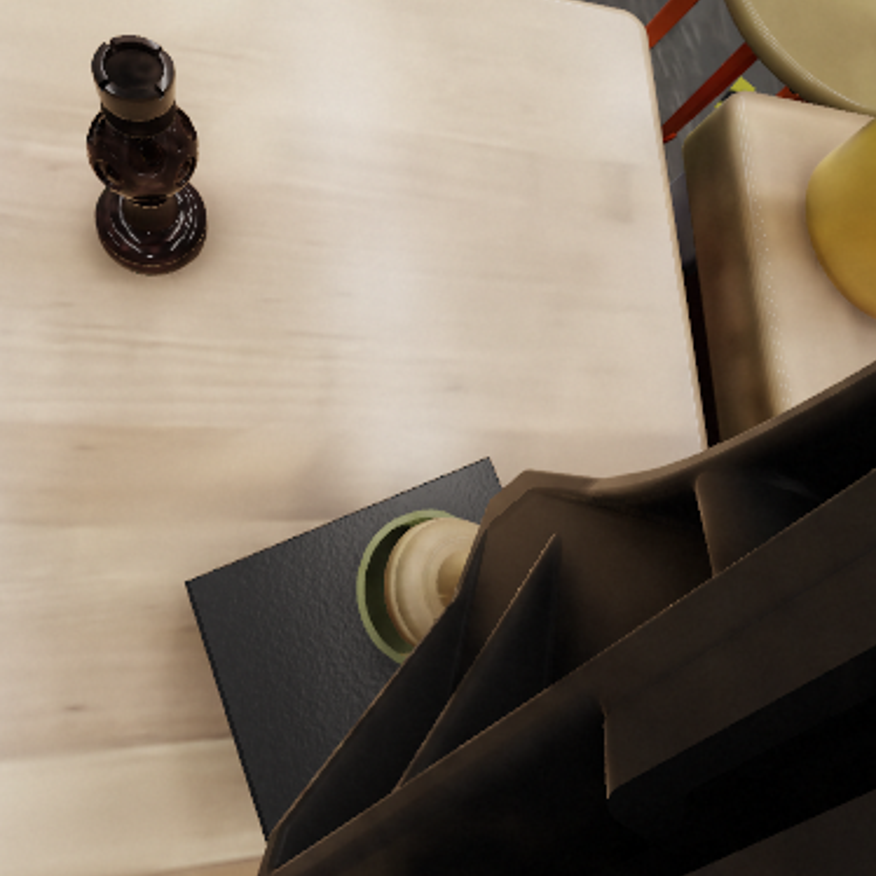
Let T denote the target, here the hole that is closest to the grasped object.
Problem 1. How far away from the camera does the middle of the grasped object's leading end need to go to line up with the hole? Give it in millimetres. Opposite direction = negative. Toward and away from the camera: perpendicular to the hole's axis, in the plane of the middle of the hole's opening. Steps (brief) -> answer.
Leading end at [441, 586], hole at [430, 587]
Gap along the axis ≈ 4.4 mm
Pushed straight in, it lands at [436, 586]
Its miss has a component of 6.3 px further from the camera
Scale that way ≈ 4.02 px/mm
Offset = 6.3 / 4.02 = 1.6 mm
So: -1.6

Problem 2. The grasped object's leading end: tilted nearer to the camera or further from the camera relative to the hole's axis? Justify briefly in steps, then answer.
Leading end at [441, 586]
10 mm back along its center line: [460, 585]
If it were straight, that would be at [454, 586]
The difference has a component of 6.9 px further from the camera
At about 4.27 px/mm, that's 6.9 / 4.27 = 1.6 mm
Its back end leans asin(1.6 / 10) = 9° that way, so its leading end points nearer to the camera
So: Nearer
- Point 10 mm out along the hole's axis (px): [441, 587]
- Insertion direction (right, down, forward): [-0.31, 0.33, 0.89]
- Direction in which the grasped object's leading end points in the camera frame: [-0.46, 0.32, 0.83]
